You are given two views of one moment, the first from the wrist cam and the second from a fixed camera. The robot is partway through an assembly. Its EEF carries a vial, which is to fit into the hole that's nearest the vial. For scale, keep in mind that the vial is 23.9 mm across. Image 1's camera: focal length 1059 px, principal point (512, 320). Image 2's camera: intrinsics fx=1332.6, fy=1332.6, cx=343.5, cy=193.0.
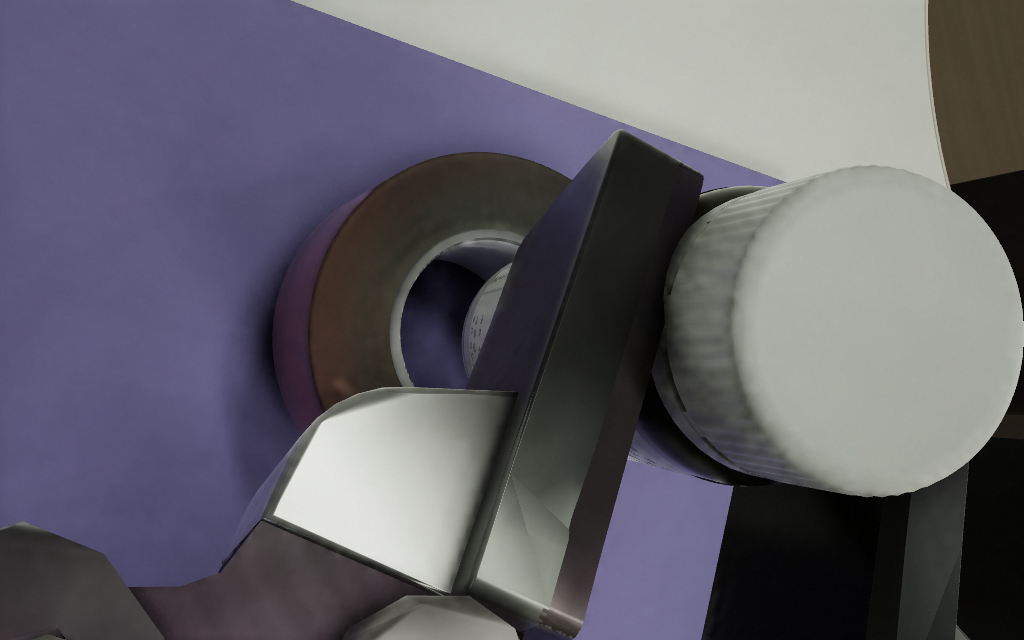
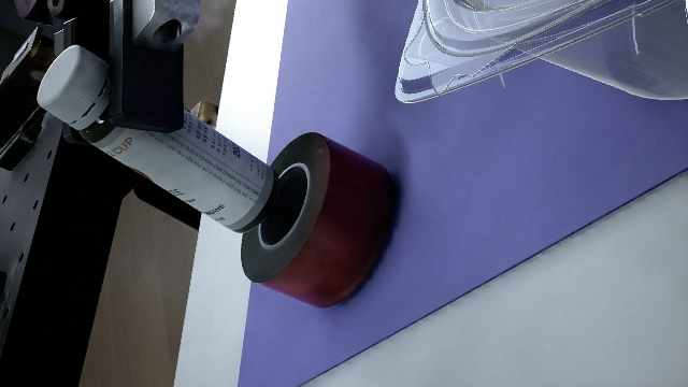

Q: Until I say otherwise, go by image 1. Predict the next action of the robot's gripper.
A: Swing the vial's tail end 10.1° farther from the camera, pivoting on its leading end. Move the vial 1.8 mm up in the image and 4.4 mm closer to the camera. Then push it straight in.
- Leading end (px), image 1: (545, 344)
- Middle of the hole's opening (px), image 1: (493, 335)
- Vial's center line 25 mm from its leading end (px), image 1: (607, 341)
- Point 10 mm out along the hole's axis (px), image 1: (524, 332)
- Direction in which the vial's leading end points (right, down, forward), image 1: [-0.24, 0.03, 0.97]
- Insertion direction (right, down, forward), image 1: [-0.41, 0.05, 0.91]
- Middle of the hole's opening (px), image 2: (283, 205)
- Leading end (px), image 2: (256, 202)
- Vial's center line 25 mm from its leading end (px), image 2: (197, 164)
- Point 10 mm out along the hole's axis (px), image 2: (257, 194)
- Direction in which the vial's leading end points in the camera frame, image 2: [0.70, 0.48, 0.53]
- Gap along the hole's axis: 7.2 mm
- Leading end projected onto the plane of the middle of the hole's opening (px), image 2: (275, 210)
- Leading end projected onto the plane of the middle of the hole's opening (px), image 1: (523, 345)
